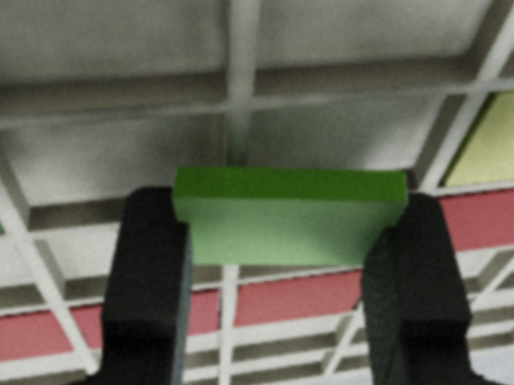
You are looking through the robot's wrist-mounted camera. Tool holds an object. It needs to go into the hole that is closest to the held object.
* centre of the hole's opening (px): (346, 155)
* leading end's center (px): (286, 207)
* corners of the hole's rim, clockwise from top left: (250, 109), (469, 92), (418, 190), (242, 209)
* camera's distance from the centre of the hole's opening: 9.3 cm
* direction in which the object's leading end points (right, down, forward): [-0.02, -0.83, 0.56]
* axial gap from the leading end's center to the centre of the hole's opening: 6 mm
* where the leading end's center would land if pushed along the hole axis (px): (279, 164)
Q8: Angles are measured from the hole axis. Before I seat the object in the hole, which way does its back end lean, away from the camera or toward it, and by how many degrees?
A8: Away from the camera, by 3 degrees.
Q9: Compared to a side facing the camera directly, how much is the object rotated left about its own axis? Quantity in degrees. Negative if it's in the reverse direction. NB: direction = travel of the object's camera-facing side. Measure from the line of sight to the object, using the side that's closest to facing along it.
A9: -3
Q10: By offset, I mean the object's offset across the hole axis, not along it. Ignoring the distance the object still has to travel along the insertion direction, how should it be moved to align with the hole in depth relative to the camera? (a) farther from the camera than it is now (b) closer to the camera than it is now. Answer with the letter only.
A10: a
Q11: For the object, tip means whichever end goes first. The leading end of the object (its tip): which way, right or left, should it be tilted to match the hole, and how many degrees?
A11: Left, 9°
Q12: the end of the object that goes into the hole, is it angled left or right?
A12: right
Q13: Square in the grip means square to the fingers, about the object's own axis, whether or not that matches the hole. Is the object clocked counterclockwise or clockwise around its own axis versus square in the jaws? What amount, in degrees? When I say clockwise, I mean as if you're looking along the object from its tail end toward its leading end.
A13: 2 deg counterclockwise
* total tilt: 10 deg
